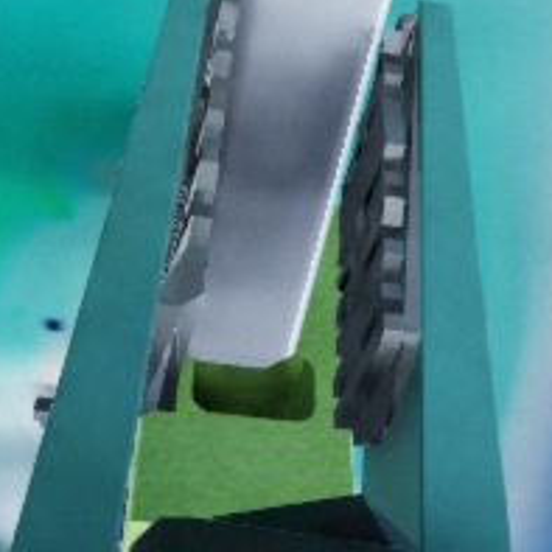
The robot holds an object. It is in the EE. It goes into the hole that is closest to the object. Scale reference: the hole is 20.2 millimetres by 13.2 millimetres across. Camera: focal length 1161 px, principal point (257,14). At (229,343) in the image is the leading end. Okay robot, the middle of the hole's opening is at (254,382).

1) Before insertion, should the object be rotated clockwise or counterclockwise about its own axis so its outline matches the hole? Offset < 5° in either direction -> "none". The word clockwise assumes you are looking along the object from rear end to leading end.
none

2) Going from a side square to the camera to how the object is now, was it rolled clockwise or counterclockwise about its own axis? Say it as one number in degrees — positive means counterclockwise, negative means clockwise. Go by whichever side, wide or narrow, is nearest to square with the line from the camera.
8

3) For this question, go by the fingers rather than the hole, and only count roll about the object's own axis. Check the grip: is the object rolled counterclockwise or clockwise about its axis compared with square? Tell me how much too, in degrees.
counterclockwise, 2°

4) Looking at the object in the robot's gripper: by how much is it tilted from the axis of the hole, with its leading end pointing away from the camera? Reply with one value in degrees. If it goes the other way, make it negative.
-4

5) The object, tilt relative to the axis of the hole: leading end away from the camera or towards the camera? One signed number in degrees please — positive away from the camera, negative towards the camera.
-4

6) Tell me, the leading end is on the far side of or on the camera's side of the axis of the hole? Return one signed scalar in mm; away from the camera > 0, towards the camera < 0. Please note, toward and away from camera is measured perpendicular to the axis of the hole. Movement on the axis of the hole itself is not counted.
-11.3

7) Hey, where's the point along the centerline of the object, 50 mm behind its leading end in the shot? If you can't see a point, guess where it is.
(297,57)

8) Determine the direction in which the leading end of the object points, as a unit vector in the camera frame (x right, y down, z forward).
[-0.18, 0.85, 0.50]

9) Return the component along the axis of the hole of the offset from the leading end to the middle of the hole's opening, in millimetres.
21.5 mm

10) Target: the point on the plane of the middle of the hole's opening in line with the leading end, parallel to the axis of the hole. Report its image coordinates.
(210,434)

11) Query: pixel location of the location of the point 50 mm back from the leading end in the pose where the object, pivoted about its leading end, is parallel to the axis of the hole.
(286,70)
